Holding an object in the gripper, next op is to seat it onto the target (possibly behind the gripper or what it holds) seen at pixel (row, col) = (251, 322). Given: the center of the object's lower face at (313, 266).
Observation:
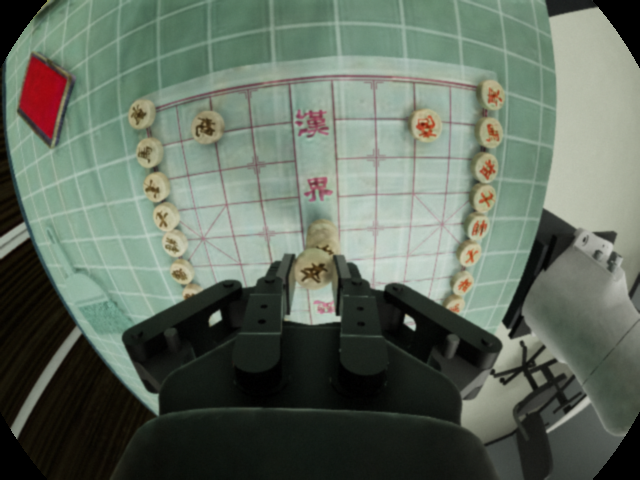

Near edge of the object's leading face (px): (314, 247)
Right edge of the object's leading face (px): (333, 266)
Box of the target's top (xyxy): [305, 235, 340, 265]
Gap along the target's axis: 19.7 mm
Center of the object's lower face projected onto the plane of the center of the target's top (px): (314, 250)
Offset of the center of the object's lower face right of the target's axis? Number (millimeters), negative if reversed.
-5.8
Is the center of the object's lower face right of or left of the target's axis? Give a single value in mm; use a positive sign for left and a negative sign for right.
5.8
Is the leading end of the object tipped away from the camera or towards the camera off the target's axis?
Away
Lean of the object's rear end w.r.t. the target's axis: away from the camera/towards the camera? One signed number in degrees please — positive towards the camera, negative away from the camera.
11
